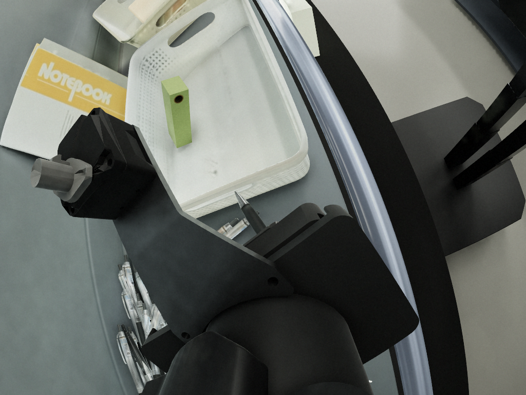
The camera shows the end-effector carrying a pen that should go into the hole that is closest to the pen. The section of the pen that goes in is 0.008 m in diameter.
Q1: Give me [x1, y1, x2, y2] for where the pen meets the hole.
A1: [110, 70, 280, 240]
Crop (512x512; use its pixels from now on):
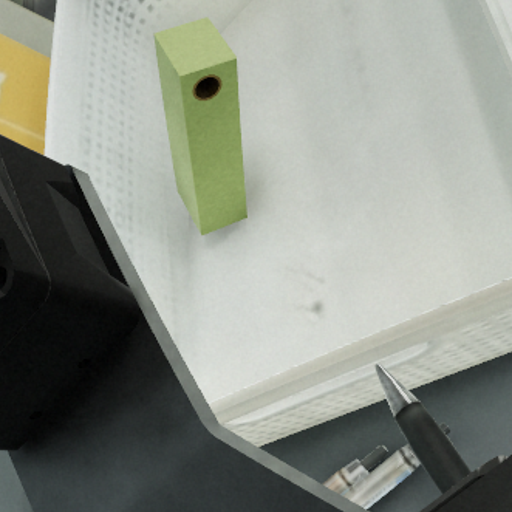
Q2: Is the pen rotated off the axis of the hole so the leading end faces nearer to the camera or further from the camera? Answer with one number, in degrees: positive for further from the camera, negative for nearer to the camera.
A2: -1.0
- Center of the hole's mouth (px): x=207, y=87
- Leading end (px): x=377, y=365
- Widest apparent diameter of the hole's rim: 26 px
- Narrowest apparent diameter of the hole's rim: 19 px
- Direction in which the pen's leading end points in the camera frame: [-0.55, -0.77, 0.33]
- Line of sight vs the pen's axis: 66.3 deg
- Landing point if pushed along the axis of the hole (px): x=198, y=89
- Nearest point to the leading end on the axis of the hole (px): x=388, y=361
